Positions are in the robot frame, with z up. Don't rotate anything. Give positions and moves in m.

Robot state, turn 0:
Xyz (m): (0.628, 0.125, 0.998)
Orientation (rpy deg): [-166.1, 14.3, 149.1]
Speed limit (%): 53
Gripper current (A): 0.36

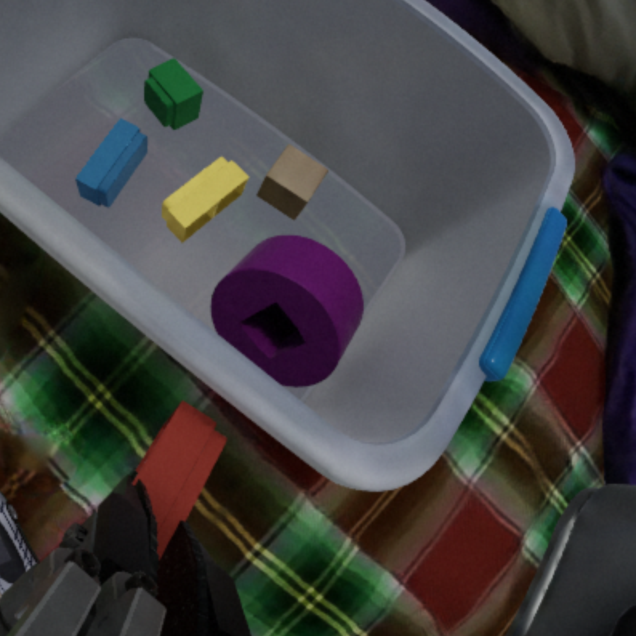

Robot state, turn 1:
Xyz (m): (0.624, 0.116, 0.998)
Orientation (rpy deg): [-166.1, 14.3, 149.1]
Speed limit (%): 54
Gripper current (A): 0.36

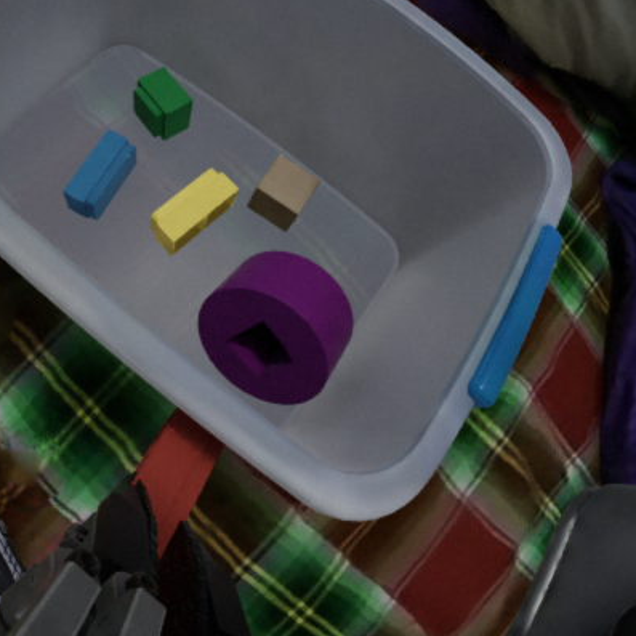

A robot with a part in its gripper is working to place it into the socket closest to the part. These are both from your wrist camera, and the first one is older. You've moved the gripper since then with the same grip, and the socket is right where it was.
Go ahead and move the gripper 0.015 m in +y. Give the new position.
(0.624, 0.131, 0.998)

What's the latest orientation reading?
[-166.1, 14.3, 149.1]

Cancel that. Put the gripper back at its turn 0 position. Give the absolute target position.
(0.628, 0.125, 0.998)
